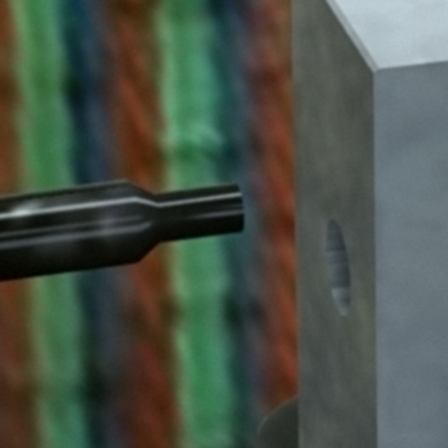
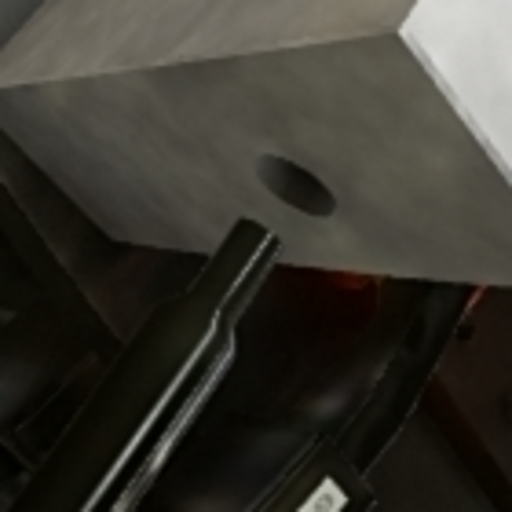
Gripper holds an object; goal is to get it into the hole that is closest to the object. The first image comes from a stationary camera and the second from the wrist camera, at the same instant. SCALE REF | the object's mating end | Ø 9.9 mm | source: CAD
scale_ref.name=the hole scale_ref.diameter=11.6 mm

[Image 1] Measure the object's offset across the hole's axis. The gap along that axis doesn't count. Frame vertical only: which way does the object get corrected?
Toward the bottom
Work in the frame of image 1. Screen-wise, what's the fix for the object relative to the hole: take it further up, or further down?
Take it further down on the screen.
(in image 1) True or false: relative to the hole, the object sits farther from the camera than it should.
True
